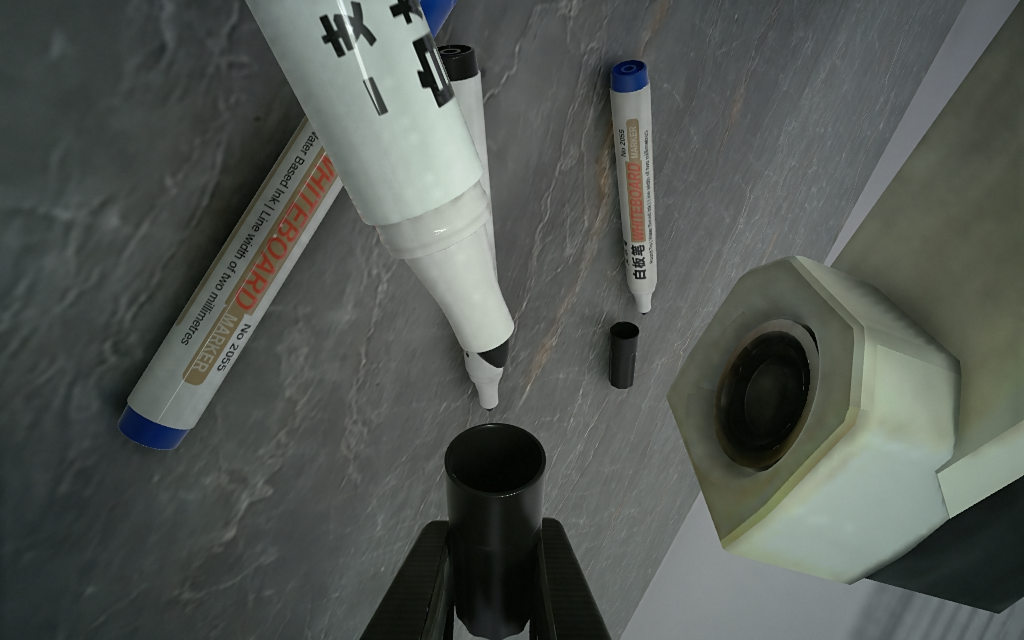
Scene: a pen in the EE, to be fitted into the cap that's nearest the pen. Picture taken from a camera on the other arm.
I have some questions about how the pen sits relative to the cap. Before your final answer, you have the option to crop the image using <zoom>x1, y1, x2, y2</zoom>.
<zoom>310, 90, 810, 590</zoom>
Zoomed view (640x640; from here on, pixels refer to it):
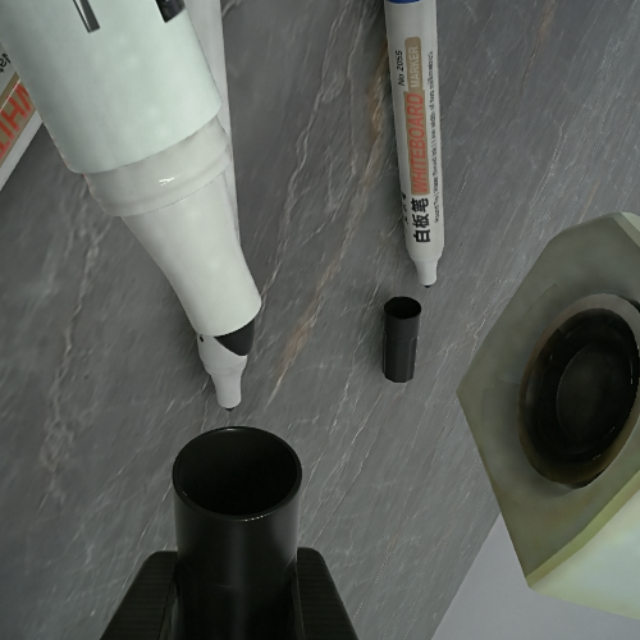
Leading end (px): (245, 353)
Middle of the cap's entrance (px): (237, 469)
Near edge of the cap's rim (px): (236, 513)
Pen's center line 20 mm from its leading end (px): (163, 172)
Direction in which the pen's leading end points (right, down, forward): [0.34, 0.80, 0.50]

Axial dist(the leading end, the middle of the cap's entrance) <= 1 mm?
No
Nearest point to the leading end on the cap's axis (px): (237, 354)
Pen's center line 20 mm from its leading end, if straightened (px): (247, 159)
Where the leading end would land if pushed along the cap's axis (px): (245, 467)

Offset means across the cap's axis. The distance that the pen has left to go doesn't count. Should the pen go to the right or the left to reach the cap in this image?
The left

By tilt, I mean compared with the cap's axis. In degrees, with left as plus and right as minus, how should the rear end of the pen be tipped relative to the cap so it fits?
-20.7°

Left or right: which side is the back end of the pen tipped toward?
Left

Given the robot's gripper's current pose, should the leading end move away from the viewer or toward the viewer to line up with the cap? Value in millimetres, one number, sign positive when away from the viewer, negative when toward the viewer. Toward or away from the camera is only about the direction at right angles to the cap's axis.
0
